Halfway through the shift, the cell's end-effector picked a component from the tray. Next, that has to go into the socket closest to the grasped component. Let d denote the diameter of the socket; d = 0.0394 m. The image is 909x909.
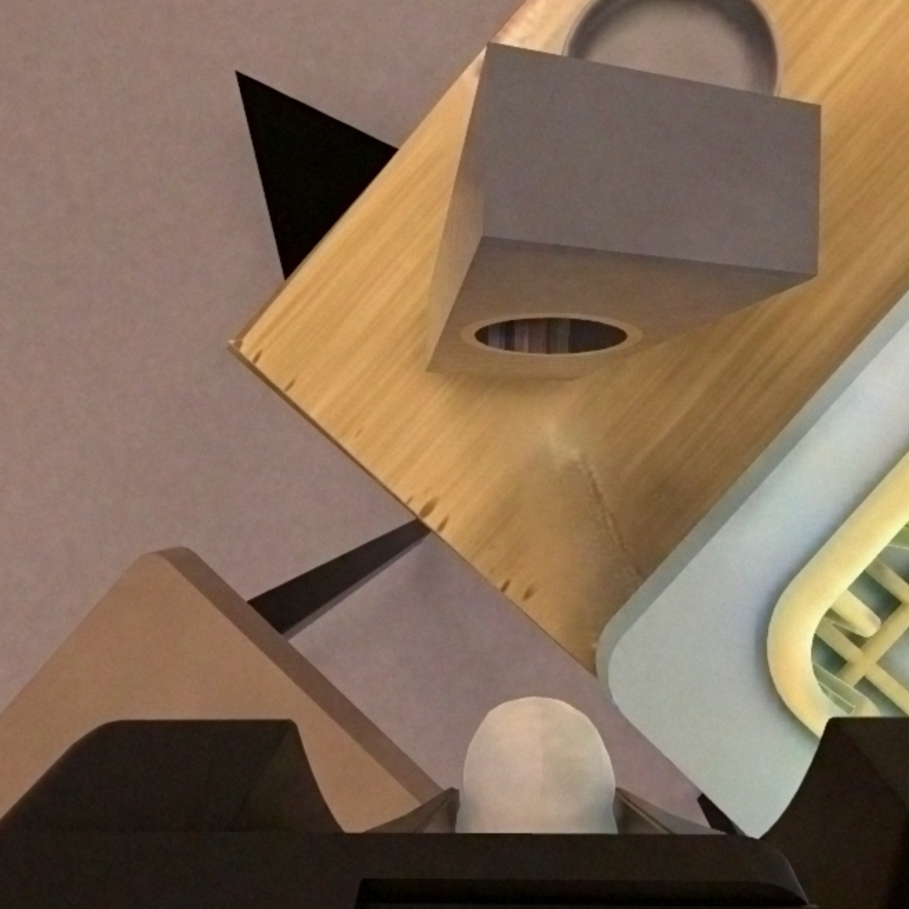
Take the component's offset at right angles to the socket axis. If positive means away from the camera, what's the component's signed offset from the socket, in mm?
-3.5 mm
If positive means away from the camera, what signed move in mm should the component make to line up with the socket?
+3.5 mm
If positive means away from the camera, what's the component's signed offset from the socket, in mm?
-3.5 mm
